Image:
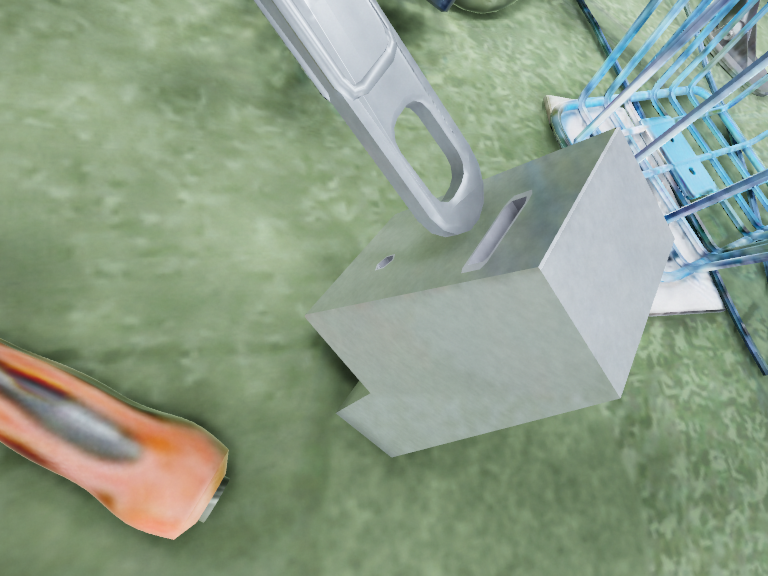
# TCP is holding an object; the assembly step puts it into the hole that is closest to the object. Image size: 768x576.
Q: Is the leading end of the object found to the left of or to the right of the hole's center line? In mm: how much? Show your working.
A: Leading end at (472, 221), hole at (498, 229)
Gap along the axis ≈ 4.2 mm
Pushed straight in, it lands at (481, 235)
Its miss has a component of 18.0 px to the left
Scale that way ≈ 4.4 px/mm
Offset = 18.0 / 4.4 = 4.1 mm
Answer: left, 4.1 mm

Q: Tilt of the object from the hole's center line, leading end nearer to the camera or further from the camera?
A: further

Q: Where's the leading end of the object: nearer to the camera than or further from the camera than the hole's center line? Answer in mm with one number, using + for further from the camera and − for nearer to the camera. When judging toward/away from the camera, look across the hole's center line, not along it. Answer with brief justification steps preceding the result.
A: Leading end at (472, 221), hole at (498, 229)
Gap along the axis ≈ 4.2 mm
Pushed straight in, it lands at (481, 235)
Its miss has a component of 3.5 px further from the camera
Scale that way ≈ 1.56 px/mm
Offset = 3.5 / 1.56 = 2.2 mm
Answer: 2.2
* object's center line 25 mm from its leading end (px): (413, 134)
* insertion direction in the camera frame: [0.58, 0.75, 0.34]
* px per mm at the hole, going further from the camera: 1.6
